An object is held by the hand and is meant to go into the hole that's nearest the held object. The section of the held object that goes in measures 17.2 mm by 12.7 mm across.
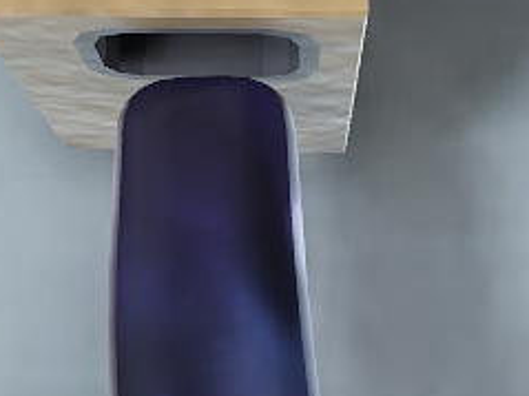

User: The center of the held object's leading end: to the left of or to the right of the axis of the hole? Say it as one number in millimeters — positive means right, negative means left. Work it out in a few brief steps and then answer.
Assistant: Leading end at [203, 88], hole at [198, 56]
Gap along the axis ≈ 2.3 mm
Pushed straight in, it lands at [204, 65]
Its miss has a component of 6.1 px right
Scale that way ≈ 10.51 px/mm
Offset = 6.1 / 10.51 = 0.6 mm
Answer: 0.6
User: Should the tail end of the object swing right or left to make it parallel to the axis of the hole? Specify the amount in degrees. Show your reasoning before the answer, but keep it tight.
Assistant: Leading end at [203, 88]
20 mm back along its center line: [212, 302]
If it were straight, that would be at [199, 307]
The difference has a component of 12.5 px right
At about 11.3 px/mm, that's 12.5 / 11.3 = 1.1 mm
Its tail end leans asin(1.1 / 20) = 3° that way, so its leading end points left
Answer: Left, 3 degrees
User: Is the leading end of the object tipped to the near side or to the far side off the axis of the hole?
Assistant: Far side
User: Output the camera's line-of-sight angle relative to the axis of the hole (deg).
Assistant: 74 degrees
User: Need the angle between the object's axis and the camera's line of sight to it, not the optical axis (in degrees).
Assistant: 68 degrees
